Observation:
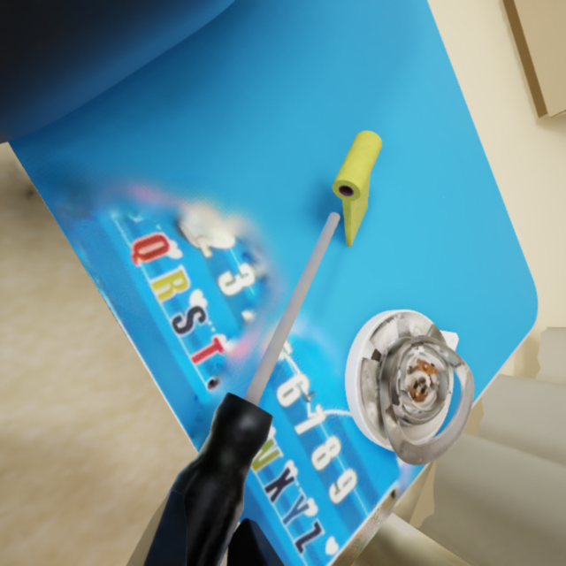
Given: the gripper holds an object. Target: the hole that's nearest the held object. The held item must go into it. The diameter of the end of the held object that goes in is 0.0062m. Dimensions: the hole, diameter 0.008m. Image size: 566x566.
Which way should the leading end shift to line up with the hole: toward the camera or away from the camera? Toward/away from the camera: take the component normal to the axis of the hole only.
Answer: away

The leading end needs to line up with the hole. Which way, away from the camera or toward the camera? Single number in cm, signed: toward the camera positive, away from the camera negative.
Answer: -0.55

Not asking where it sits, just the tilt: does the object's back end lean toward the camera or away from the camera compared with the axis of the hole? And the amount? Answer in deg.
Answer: toward, 9°

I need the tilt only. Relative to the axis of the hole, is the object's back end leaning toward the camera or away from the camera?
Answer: toward
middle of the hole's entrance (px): [346, 190]
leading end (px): [335, 215]
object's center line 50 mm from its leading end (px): [302, 289]
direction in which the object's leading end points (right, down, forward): [0.39, -0.80, 0.46]
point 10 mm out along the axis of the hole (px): [340, 204]
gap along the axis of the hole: 2.23 cm
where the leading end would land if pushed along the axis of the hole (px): [349, 185]
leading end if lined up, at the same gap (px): [332, 220]
